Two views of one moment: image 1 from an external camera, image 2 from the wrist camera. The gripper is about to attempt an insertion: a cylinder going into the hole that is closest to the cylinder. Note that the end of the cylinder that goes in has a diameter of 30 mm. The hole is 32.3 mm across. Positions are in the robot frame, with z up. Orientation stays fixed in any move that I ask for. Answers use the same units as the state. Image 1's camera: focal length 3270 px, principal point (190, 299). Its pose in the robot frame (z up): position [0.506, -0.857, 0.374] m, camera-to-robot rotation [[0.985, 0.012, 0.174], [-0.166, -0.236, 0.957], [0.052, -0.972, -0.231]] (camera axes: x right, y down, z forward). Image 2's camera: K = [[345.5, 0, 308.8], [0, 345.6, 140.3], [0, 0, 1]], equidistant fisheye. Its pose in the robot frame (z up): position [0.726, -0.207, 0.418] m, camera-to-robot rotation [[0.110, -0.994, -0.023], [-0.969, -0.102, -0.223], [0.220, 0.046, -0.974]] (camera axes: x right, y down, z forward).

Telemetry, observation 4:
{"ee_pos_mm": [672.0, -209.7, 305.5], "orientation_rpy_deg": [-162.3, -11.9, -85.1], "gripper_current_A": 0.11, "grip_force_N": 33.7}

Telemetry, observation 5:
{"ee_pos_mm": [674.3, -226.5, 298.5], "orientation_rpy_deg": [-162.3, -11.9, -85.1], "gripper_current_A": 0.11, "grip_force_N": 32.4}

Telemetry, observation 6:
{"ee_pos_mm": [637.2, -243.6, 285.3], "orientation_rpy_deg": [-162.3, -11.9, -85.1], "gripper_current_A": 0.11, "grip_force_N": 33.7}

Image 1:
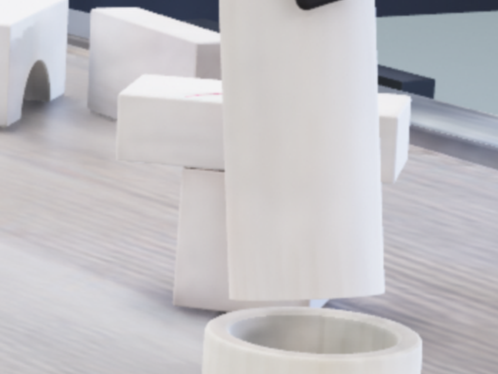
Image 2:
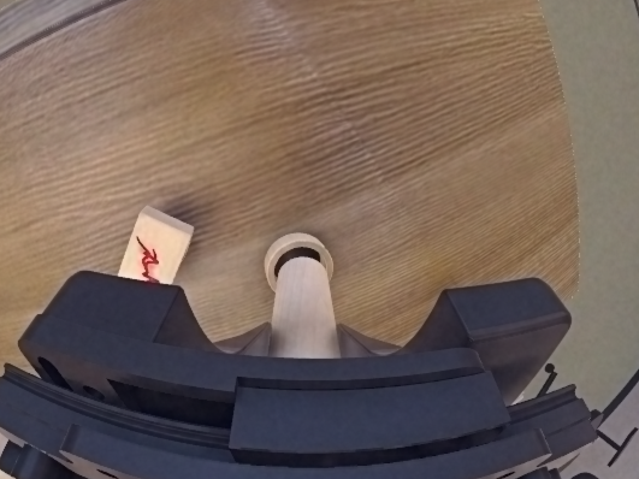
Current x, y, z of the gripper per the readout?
[637.2, -243.6, 285.3]
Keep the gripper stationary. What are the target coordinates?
[637.2, -243.6, 285.3]
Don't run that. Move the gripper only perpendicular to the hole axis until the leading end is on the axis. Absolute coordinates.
[639.1, -243.5, 285.3]
